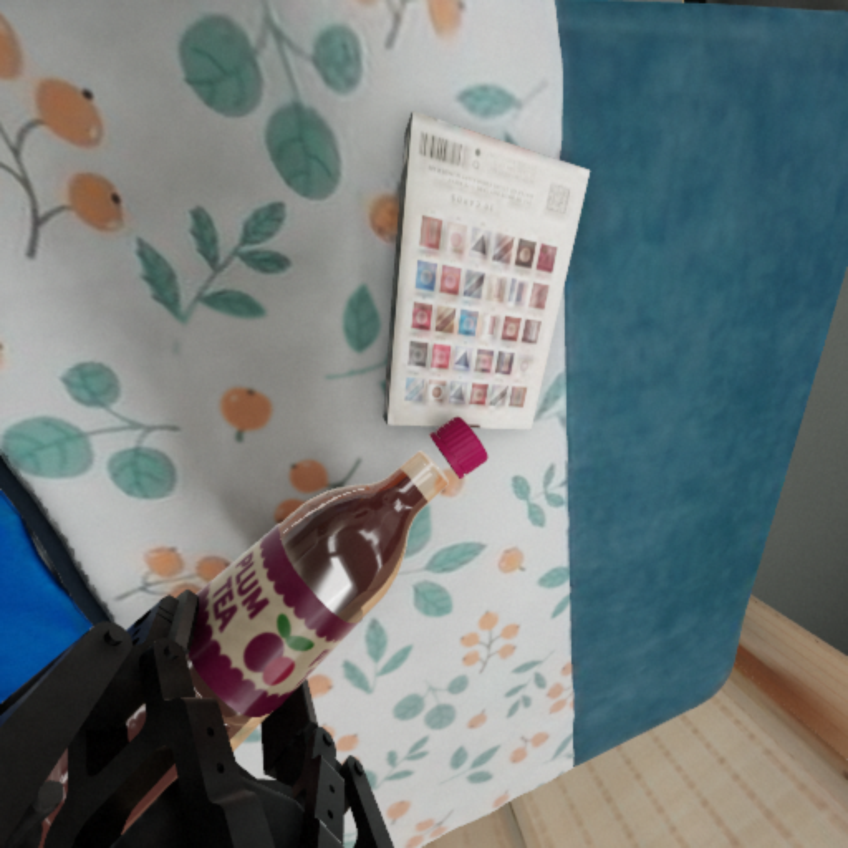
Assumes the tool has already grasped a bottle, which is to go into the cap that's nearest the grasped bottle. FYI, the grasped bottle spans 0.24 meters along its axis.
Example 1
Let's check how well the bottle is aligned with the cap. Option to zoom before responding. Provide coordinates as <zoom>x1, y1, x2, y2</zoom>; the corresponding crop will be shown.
<zoom>290, 410, 480, 600</zoom>
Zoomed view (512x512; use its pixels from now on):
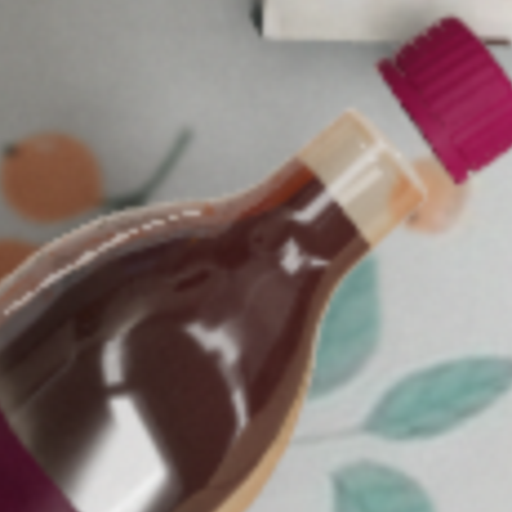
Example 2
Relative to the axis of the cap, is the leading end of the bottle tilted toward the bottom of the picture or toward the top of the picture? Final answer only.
up
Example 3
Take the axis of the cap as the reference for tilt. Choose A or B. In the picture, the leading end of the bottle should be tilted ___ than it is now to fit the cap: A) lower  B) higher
A
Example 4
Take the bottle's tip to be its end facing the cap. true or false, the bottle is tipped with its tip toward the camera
false
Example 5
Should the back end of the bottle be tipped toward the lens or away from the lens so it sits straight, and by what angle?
Away from the lens, 12.6°
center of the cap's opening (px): [416, 124]
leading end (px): [386, 153]
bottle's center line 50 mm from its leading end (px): [205, 322]
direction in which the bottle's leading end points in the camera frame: [0.73, -0.63, 0.25]
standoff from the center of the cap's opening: 9 mm
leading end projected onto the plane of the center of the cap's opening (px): [419, 129]
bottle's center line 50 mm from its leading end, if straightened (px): [196, 290]
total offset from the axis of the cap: 5 mm
